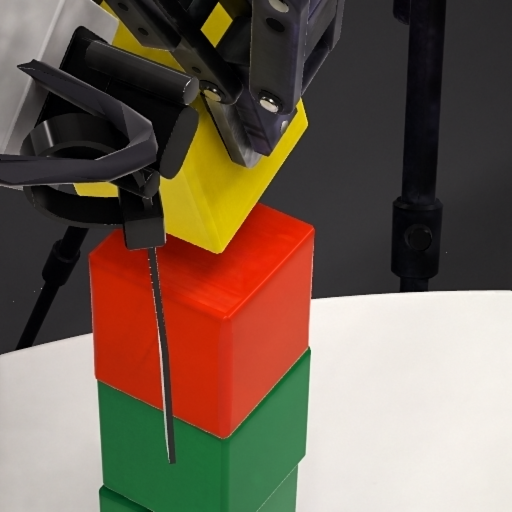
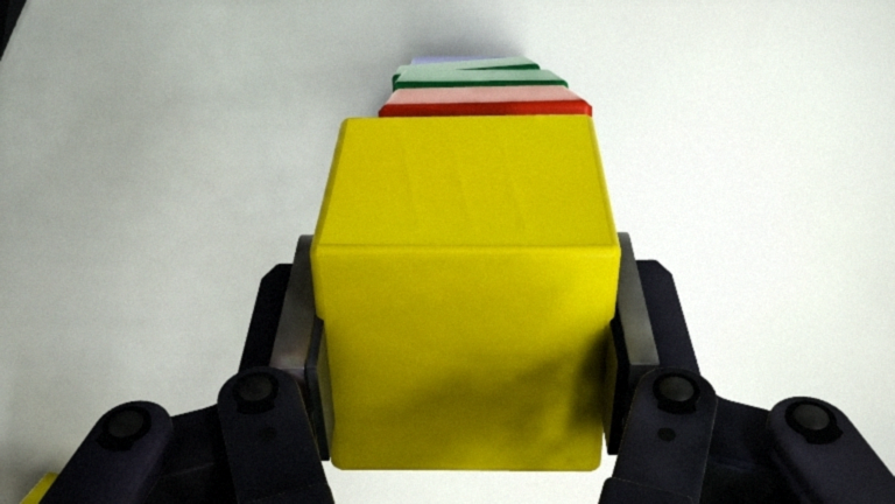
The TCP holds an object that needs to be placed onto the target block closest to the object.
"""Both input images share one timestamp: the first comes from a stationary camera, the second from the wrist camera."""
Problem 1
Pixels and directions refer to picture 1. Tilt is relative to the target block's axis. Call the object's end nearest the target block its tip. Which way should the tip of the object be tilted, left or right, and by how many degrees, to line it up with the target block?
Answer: Left, 11 degrees
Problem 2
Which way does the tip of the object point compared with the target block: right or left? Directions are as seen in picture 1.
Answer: Right
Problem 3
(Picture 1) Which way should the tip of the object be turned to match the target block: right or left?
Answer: Left
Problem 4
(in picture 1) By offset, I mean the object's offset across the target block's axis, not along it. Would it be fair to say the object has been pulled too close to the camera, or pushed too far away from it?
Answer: pushed
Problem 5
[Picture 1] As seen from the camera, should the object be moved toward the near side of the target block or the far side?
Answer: near
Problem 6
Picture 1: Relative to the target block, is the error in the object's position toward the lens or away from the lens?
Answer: Away from the lens
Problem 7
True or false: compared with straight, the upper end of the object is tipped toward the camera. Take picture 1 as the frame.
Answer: True
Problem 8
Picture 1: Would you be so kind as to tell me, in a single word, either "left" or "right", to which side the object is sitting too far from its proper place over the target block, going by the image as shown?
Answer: left
